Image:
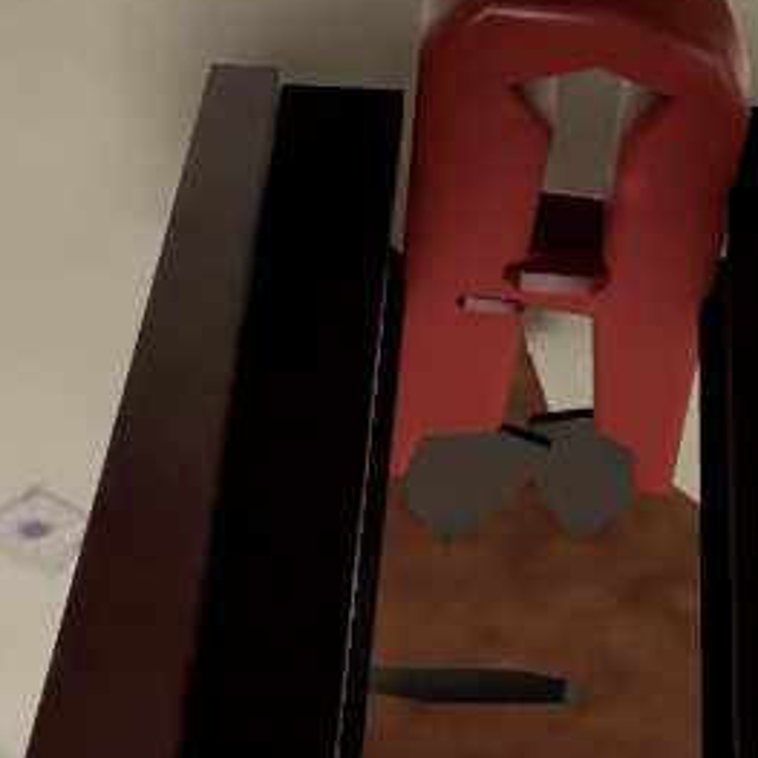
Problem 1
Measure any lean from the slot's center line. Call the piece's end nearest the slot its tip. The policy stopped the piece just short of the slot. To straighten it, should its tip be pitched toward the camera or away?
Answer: Its tip should be pitched toward the camera.
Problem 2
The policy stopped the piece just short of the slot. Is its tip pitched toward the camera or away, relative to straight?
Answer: Its tip is pitched away from the camera.
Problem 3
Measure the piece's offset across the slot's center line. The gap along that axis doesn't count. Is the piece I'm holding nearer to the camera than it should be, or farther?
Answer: It's farther than it should be.
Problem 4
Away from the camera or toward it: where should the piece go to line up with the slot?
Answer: Toward it
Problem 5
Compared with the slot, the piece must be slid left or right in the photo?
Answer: Left
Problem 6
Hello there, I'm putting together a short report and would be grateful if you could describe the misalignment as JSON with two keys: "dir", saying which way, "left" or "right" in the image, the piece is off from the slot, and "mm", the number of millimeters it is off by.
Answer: {"dir": "right", "mm": 1.9}
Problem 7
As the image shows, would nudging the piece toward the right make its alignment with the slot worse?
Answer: Yes
